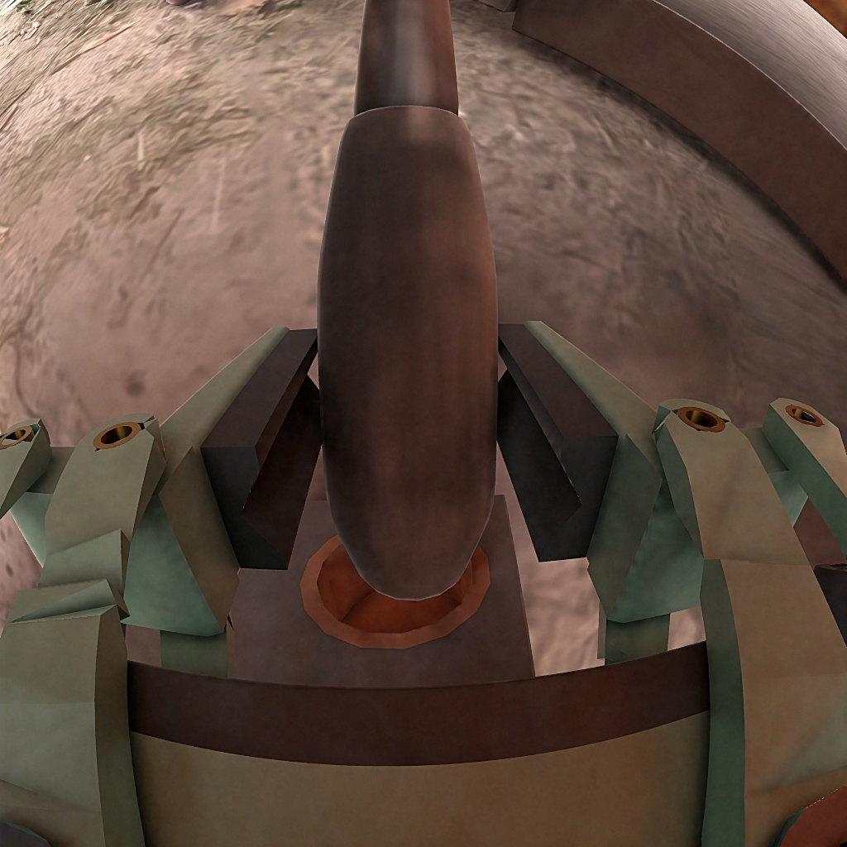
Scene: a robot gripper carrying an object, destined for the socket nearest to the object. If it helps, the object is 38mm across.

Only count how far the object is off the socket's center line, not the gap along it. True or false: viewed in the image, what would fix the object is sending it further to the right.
False
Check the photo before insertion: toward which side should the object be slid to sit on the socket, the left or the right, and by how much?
The left, 5.0 mm
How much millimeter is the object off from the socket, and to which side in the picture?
5.0 mm to the right
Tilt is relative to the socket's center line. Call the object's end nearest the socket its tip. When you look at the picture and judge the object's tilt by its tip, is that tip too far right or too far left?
The tip is too far left.
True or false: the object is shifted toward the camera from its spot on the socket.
True
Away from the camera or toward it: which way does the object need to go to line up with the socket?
away
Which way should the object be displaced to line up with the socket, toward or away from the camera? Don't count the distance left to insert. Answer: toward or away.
away
